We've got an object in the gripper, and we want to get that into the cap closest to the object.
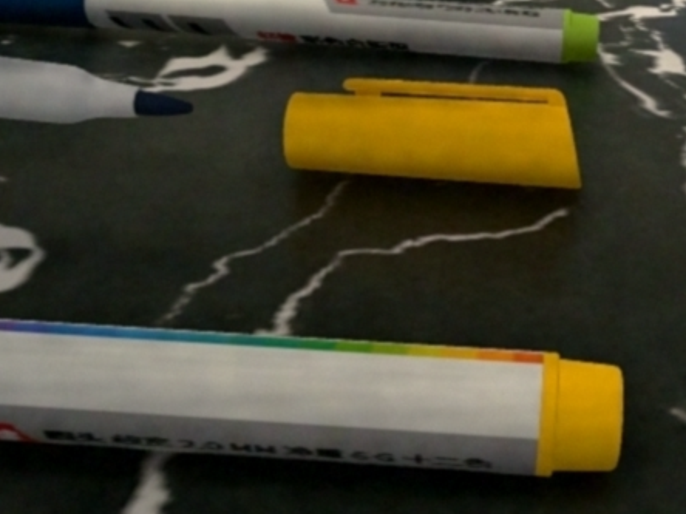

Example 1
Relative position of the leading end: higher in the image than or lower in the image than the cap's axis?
higher

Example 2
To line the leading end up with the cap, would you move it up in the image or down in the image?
down

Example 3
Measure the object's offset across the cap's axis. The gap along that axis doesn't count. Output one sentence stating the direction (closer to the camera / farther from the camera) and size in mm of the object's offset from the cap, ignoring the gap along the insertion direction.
The object is 6 mm closer to the camera.

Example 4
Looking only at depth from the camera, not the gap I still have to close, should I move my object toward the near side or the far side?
Toward the far side.

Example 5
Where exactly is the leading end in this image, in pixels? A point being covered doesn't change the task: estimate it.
(193, 108)

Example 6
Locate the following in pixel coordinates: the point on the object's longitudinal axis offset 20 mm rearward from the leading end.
(46, 92)

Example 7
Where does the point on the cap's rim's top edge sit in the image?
(295, 98)

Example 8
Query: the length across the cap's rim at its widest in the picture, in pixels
65 px

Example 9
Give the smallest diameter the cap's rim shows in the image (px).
17 px

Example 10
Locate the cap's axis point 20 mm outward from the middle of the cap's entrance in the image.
(153, 122)

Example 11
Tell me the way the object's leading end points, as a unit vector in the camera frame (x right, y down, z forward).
[0.99, 0.11, 0.05]

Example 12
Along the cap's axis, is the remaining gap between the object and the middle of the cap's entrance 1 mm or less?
no

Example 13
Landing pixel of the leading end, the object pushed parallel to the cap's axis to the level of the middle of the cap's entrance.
(283, 113)

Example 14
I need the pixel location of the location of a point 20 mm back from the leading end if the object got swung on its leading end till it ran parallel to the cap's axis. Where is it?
(46, 99)

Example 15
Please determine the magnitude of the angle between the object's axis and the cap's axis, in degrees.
3°
